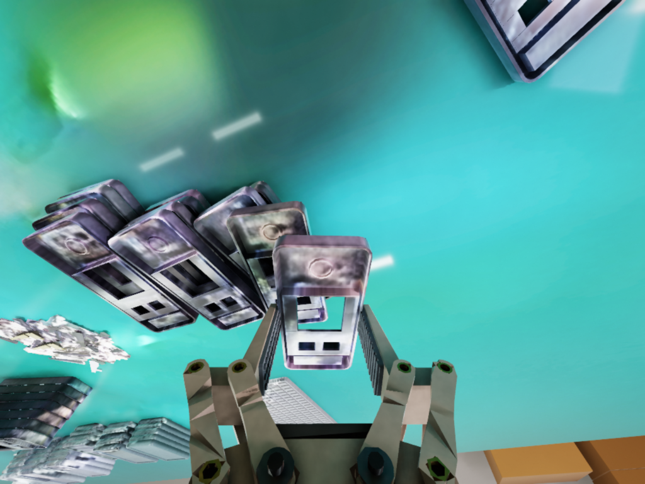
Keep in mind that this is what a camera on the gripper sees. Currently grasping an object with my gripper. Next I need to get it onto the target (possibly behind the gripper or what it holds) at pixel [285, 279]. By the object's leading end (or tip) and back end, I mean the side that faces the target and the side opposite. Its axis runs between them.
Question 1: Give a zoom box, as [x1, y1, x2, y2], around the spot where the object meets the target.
[130, 150, 450, 470]
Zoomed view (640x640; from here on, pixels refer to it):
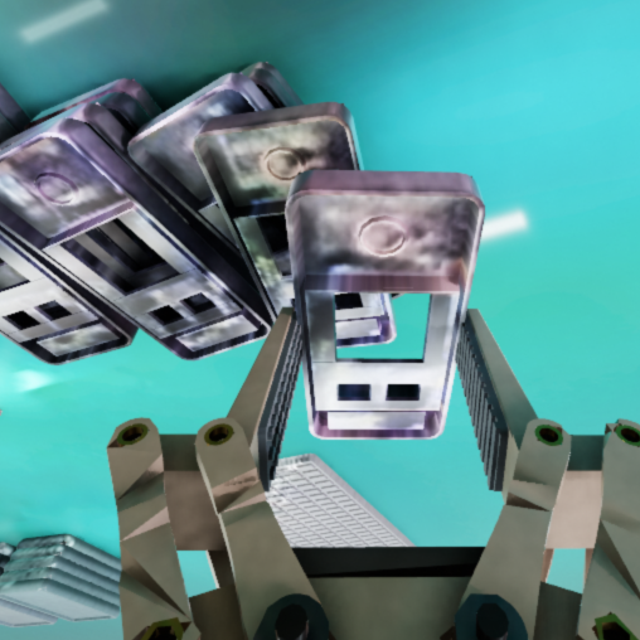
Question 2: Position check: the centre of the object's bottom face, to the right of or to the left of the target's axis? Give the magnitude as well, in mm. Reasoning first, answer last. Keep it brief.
Leading end at [380, 316], target at [311, 259]
Gap along the axis ≈ 28.6 mm
Pushed straight on, it lands at [380, 259]
Its miss has a component of 68.6 px to the right
Scale that way ≈ 2.41 px/mm
Offset = 68.6 / 2.41 = 28.5 mm
=> 28.5 mm right
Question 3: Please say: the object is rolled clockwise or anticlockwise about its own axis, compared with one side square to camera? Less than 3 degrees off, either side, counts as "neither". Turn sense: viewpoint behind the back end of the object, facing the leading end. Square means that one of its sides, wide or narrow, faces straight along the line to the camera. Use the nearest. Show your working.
Across its leading end, its midline runs from [304, 315] to [455, 316]
Square to the camera, that would run from [304, 317] to [455, 315]
So it's rolled about 2° clockwise
=> neither
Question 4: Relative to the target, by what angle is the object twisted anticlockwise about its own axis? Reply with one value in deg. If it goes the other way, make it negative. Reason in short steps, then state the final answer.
Across its leading end, its midline runs from [304, 315] to [455, 316]
Matched to the target, that would run from [306, 324] to [455, 307]
So it's rolled about 10° clockwise
=> -10
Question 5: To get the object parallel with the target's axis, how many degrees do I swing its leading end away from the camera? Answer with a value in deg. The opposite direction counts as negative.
-3
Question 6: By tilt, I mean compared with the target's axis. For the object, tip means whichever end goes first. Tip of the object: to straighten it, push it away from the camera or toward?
Toward
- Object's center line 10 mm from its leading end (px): [380, 338]
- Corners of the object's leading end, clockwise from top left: [290, 166], [480, 169], [438, 412], [314, 412]
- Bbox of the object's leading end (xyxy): [290, 166, 480, 412]
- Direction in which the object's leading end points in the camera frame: [-0.02, -0.57, 0.82]
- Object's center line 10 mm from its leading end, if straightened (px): [380, 339]
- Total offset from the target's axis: 28.6 mm
